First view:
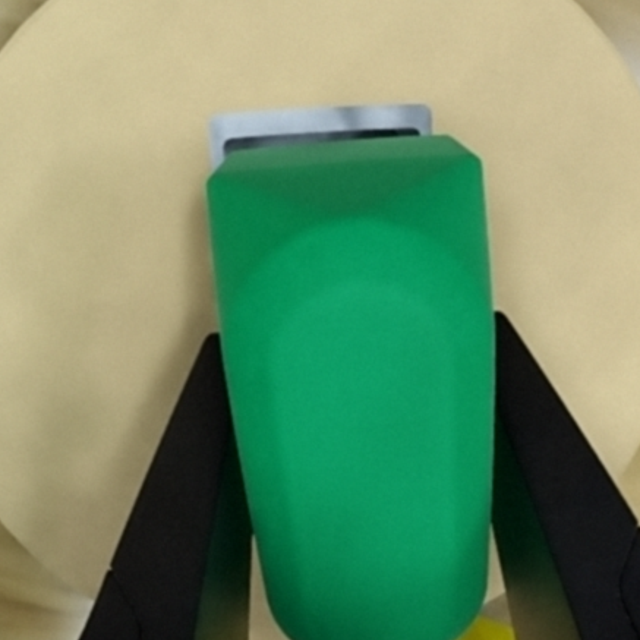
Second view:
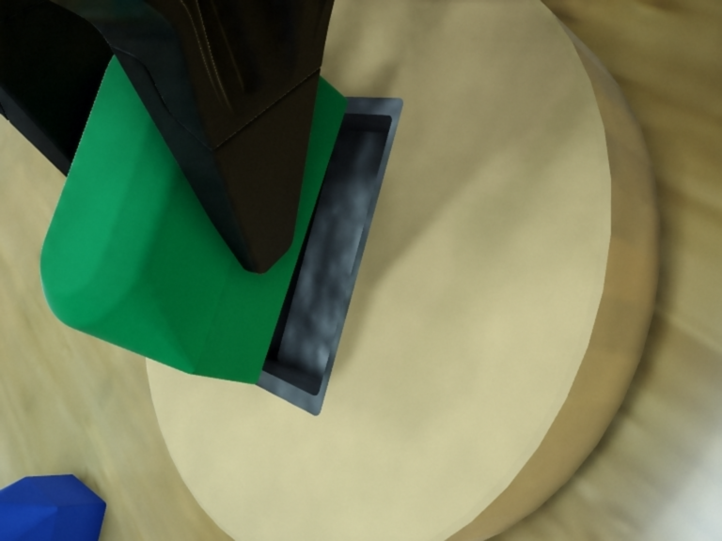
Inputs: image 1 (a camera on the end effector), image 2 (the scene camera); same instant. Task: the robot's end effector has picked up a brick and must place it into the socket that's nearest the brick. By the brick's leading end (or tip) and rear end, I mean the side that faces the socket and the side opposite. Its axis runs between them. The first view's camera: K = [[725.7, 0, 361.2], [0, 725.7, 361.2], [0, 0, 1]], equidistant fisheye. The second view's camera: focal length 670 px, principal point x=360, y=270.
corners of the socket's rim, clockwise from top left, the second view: x=298, y=110, x=393, y=115, x=317, y=397, x=232, y=355
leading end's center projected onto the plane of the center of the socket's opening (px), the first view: x=336, y=324
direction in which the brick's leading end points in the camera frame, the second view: [0.50, 0.24, 0.83]
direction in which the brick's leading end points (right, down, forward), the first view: [-0.05, -0.42, 0.91]

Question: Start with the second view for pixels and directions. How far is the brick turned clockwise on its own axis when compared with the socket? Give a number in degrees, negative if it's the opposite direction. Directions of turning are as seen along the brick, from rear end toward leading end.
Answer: -2

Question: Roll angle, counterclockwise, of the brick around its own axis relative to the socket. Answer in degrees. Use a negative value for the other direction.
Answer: +2
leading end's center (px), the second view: x=250, y=226
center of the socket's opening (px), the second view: x=307, y=244
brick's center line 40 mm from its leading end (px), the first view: x=372, y=513
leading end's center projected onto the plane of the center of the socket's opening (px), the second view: x=306, y=242
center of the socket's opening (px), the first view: x=334, y=322
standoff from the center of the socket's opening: 1.76 cm
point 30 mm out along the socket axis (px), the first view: x=372, y=378

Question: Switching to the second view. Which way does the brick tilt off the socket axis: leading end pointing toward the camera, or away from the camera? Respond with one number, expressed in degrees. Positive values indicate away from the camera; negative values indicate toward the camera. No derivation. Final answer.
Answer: +10
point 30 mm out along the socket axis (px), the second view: x=204, y=215

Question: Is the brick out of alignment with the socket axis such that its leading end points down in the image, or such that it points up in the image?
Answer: down

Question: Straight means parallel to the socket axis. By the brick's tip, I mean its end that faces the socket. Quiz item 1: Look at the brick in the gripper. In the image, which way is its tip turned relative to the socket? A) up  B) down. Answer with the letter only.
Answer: B
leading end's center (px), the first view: x=356, y=353
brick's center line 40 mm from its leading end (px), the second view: x=103, y=158
